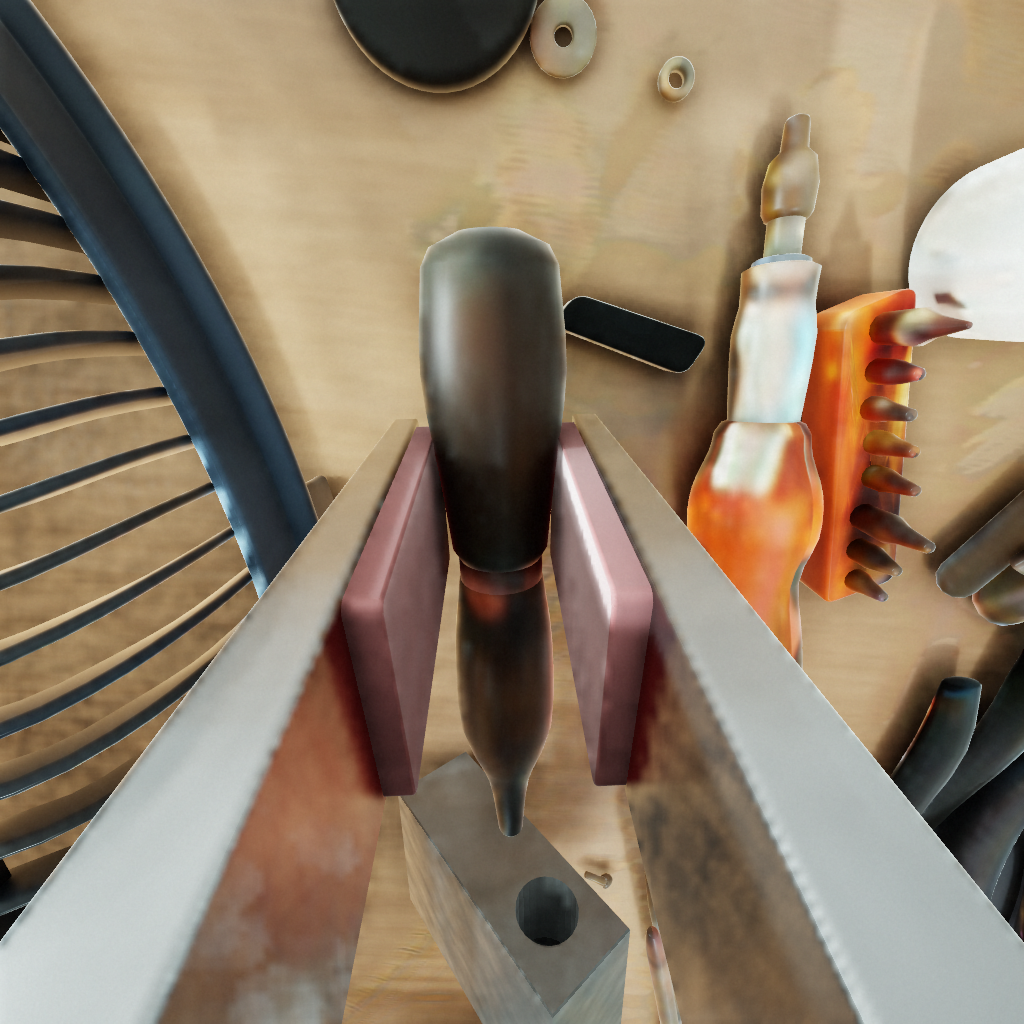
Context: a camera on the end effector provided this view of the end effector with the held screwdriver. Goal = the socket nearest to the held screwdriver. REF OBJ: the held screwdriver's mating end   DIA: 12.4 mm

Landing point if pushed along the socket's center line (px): [512, 924]
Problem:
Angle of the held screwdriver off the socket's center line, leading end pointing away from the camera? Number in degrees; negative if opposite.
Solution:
2
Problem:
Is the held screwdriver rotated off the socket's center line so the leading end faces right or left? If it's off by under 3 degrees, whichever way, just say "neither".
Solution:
neither
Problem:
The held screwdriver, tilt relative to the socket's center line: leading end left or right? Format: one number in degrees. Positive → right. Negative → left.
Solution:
1
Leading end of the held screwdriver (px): [510, 828]
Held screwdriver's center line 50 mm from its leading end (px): [503, 613]
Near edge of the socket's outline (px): [548, 946]
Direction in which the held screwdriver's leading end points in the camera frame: [0.02, 0.93, 0.36]
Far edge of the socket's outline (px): [545, 876]
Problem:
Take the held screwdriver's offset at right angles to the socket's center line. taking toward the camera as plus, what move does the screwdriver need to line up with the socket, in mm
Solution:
-3.3 mm
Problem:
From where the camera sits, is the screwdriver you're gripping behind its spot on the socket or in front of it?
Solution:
In front
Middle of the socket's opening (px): [546, 909]
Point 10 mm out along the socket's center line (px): [547, 878]
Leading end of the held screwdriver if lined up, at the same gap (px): [548, 814]
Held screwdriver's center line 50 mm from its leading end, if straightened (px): [506, 608]
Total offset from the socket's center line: 0.0083 m
